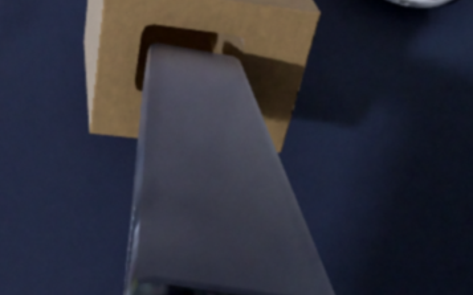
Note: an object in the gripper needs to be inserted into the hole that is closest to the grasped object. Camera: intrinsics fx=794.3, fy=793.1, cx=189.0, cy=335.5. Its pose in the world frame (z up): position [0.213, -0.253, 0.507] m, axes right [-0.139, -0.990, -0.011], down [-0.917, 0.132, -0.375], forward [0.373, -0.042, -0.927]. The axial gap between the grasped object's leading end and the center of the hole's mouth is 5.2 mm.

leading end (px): [190, 78]
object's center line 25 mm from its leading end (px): [196, 116]
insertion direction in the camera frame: [-0.12, -0.67, 0.73]
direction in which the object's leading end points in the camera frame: [-0.03, -0.51, 0.86]
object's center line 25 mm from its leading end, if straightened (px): [211, 150]
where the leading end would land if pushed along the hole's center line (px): [187, 65]
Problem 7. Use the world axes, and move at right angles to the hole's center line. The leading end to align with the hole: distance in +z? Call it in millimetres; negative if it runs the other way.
0.1
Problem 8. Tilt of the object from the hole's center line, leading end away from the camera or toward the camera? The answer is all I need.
away
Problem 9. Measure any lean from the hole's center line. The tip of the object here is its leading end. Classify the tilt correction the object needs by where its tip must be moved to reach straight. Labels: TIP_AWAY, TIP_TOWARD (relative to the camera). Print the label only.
TIP_TOWARD
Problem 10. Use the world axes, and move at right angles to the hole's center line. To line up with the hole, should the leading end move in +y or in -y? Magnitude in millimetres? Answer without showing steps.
0.4 mm -y
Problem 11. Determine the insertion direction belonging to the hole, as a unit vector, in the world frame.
[0.91, 0.00, -0.42]
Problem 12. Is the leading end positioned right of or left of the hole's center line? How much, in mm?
0.4 mm left
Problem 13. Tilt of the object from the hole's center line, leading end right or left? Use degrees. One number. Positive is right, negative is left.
2
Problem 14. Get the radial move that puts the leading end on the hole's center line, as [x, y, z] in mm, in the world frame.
[0.1, -0.4, 0.1]
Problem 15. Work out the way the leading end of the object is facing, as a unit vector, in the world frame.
[0.79, -0.07, -0.61]
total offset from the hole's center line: 0.4 mm
